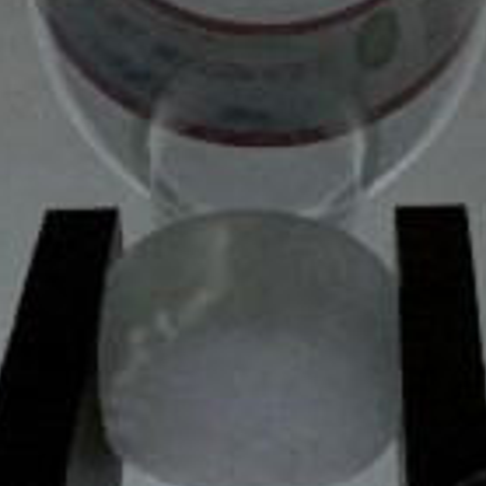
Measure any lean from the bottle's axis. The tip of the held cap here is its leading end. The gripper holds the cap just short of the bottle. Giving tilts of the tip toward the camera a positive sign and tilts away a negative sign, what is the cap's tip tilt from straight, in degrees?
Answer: +7°
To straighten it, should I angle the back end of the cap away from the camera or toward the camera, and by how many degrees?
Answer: Toward the camera, 7 degrees
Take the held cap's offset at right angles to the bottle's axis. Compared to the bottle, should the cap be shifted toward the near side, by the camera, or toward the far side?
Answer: Toward the far side, 3 mm.
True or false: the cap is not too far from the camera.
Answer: True
